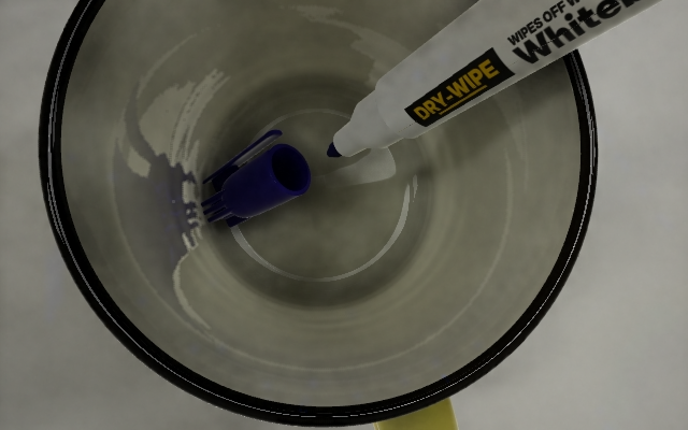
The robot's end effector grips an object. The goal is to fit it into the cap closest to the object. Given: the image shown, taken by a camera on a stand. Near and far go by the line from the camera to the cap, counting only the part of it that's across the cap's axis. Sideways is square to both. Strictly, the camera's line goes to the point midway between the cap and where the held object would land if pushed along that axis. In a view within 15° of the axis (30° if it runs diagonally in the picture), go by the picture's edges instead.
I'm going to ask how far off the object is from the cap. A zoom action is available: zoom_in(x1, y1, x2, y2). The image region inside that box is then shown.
zoom_in(260, 30, 470, 240)
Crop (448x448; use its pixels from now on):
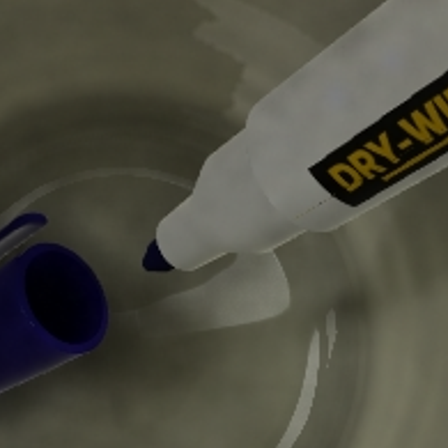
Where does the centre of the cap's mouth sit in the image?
(65, 297)
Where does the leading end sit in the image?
(146, 265)
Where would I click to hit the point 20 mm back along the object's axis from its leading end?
(246, 199)
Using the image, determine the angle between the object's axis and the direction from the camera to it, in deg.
42
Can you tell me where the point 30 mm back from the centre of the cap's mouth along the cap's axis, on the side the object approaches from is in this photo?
(237, 200)
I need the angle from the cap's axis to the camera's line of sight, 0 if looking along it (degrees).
46
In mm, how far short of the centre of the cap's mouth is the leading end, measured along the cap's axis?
11 mm
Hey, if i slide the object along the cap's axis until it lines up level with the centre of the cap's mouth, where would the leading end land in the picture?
(92, 295)
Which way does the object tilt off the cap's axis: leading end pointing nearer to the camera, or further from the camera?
Further
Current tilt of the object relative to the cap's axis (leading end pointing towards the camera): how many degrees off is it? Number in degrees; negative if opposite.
-10
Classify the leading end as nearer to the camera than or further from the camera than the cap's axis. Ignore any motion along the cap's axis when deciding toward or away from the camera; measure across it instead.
Further
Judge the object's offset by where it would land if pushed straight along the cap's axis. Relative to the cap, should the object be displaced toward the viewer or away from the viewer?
Toward the viewer
